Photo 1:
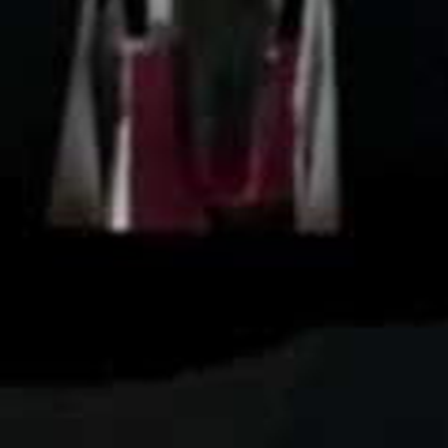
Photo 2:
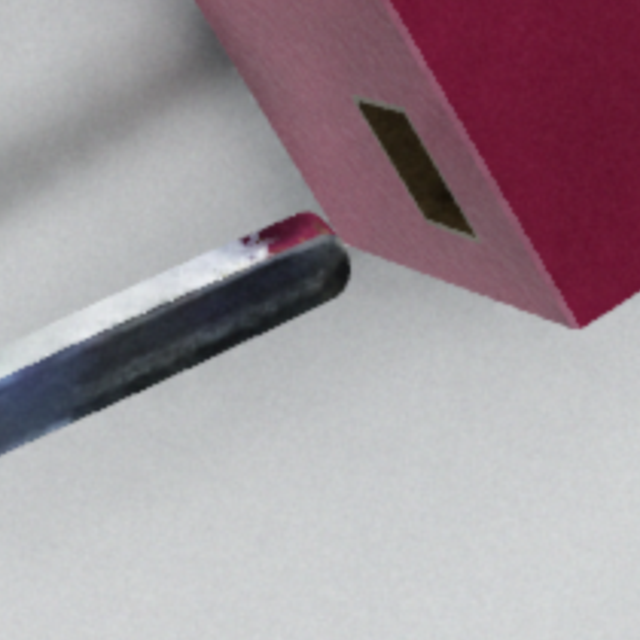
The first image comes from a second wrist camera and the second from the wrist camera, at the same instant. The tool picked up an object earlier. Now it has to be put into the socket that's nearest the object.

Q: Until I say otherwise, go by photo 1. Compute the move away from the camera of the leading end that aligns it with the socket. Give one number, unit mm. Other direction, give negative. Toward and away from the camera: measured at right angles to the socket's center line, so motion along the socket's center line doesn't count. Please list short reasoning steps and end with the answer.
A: Photo 1: leading end at (220, 185), socket at (259, 229)
Photo 2: leading end at (338, 246), socket at (414, 167)
Let g be the gap along the axis, d the offset away from photo 1's camera, and s the offset to the right in photo 1
s ≈ -3.4 mm
In photo 1 it looks 6.7 mm out along the axis: 0.37 g + 0.93 d + 0.02 s = 6.7
In photo 2 it looks 10.5 mm out along the axis: 0.94 g + 0.34 d - 0.09 s = 10.5
Solving: g = 9.6 mm, d = 3.5 mm
=> -3.5
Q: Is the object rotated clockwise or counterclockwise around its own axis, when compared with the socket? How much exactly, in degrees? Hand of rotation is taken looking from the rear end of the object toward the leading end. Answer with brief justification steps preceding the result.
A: Across its leading end, its midline runs from (187, 173) to (254, 196)
Matched to the socket, that would run from (184, 186) to (256, 184)
So it's rolled about 23° clockwise
=> clockwise, 23°
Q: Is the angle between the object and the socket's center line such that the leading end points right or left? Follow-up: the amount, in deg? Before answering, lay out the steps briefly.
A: Leading end at (220, 185)
30 mm back along its center line: (228, 57)
If it were straight, that would be at (190, 77)
The difference has a component of 42.0 px right
At about 9.3 px/mm, that's 42.0 / 9.3 = 4.5 mm
Its rear end leans asin(4.5 / 30) = 9° that way, so its leading end points left
=> left, 9°
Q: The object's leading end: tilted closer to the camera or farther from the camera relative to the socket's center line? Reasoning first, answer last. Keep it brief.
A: If it were straight, the object would be seen about 24° from end-on
It's seen about 28° from end-on
Its rear end leans 28 - 24 = 4° farther from the camera, so its leading end points closer to the camera
=> closer
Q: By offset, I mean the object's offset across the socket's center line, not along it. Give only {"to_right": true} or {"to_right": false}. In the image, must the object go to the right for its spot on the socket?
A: {"to_right": true}
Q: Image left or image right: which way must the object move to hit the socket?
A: Image right
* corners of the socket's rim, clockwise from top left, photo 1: (198, 205), (318, 194), (322, 254), (199, 264)
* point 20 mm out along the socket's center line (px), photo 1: (245, 169)
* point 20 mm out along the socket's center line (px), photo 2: (248, 277)
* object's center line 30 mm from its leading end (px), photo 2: (74, 366)
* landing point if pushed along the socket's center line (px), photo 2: (417, 194)
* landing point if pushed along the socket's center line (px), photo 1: (228, 213)
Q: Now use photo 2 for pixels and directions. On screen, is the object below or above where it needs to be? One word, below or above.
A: below
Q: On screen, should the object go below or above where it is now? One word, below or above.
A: above
